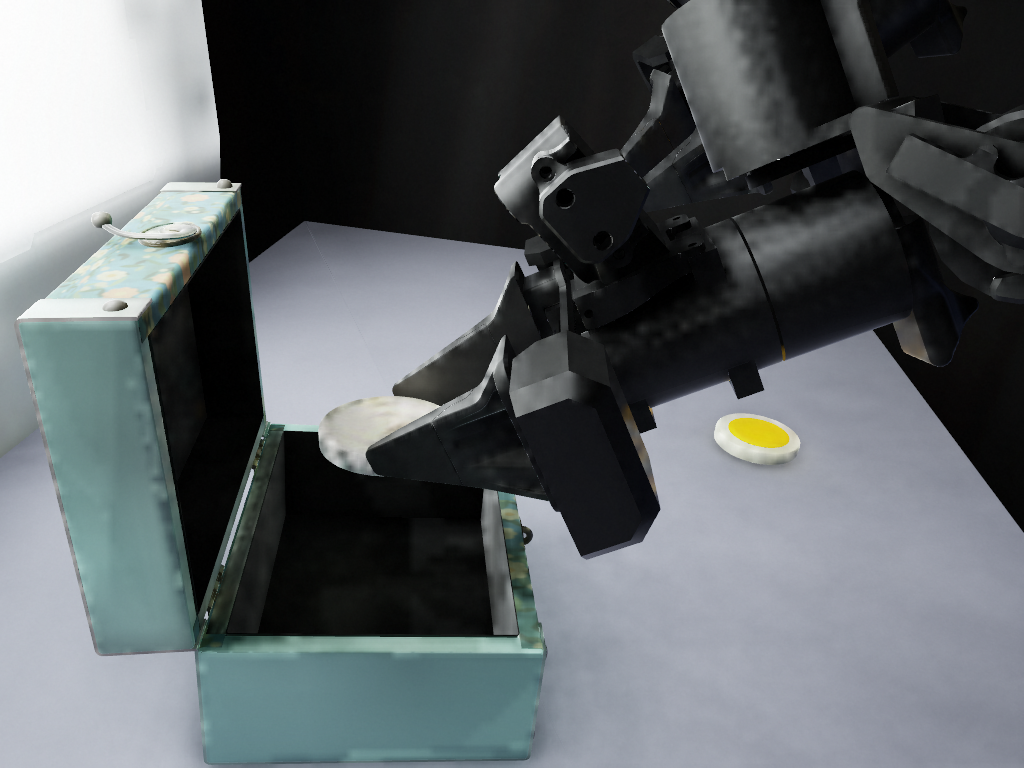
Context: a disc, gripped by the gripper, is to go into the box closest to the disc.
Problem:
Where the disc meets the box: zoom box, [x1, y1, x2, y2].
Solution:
[100, 168, 700, 768]
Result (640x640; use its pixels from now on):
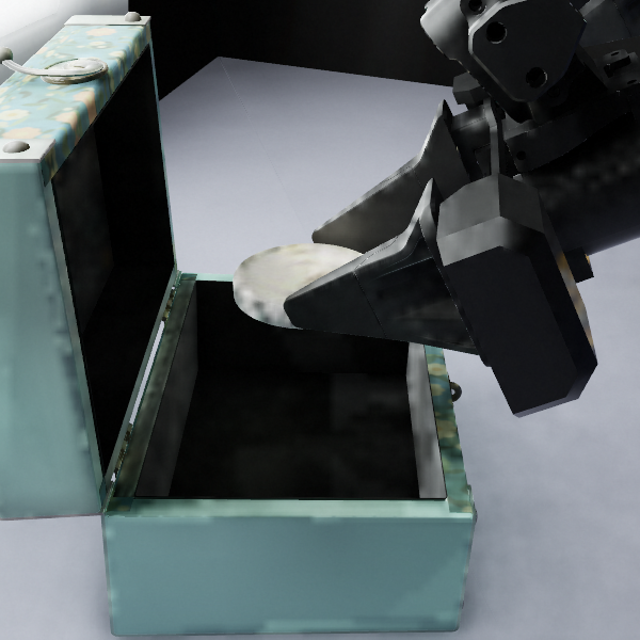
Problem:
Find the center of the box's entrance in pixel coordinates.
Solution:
(301, 372)
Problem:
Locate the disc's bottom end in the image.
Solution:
(308, 293)
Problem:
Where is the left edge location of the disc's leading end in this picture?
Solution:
(234, 294)
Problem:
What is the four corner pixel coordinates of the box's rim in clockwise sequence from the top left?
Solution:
(195, 280), (415, 288), (447, 498), (134, 497)
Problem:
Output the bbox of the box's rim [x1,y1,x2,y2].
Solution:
[134, 280, 447, 498]
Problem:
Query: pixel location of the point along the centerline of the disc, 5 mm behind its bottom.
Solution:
(308, 282)
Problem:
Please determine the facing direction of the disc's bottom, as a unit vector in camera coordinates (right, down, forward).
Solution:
[-0.06, 0.91, 0.40]
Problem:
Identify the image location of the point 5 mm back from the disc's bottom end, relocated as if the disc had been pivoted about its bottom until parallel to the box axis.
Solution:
(308, 282)
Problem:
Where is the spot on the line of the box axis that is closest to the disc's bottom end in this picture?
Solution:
(305, 295)
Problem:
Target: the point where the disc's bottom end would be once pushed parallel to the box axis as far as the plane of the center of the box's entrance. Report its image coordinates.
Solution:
(305, 370)
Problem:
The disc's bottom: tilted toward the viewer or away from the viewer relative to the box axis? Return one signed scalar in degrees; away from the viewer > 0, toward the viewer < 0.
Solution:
-3
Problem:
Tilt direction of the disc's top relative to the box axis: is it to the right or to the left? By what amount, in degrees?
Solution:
left, 2°
